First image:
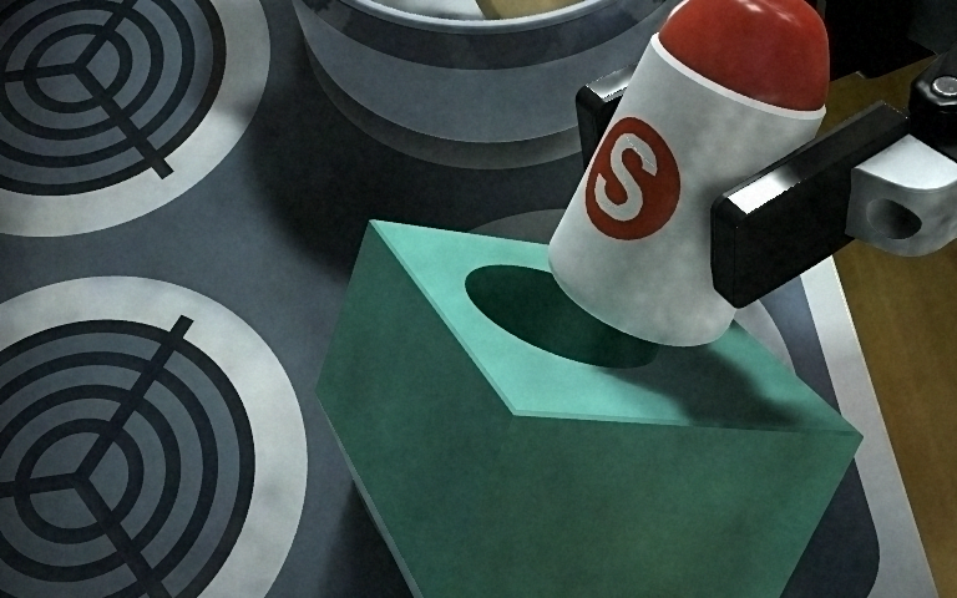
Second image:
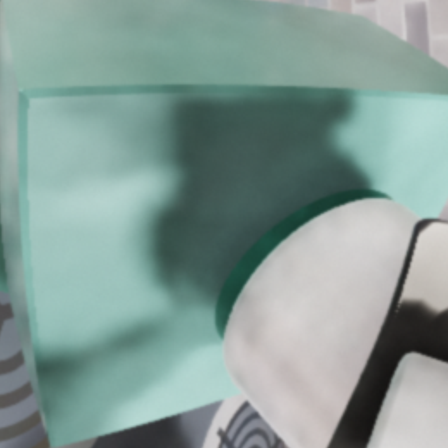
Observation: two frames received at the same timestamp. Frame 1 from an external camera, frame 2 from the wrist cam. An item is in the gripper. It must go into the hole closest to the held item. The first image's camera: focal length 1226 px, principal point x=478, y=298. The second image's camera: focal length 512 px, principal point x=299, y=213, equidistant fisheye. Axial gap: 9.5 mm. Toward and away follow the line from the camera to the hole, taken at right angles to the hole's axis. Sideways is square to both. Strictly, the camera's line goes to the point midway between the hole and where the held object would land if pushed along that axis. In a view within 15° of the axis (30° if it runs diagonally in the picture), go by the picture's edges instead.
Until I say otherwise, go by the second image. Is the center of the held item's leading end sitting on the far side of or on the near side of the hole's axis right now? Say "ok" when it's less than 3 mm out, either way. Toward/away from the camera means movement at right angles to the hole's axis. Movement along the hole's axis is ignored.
Near side

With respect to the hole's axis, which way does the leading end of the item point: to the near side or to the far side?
Far side

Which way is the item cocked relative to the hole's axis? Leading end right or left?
Left

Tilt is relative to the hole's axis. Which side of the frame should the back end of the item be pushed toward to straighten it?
Left
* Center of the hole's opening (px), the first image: x=562, y=313
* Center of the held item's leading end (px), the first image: x=634, y=293
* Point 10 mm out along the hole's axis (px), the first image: x=580, y=267
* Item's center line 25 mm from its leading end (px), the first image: x=689, y=176
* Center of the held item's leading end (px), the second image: x=322, y=297
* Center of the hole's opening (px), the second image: x=315, y=279
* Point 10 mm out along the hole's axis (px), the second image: x=347, y=319
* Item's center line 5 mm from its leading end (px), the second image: x=344, y=318
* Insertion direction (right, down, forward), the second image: [-0.52, -0.61, 0.60]
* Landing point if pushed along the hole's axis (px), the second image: x=289, y=255
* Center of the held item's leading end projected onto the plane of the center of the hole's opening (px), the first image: x=615, y=337

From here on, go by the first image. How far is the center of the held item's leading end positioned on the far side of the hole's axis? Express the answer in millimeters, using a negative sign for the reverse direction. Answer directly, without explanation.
-1
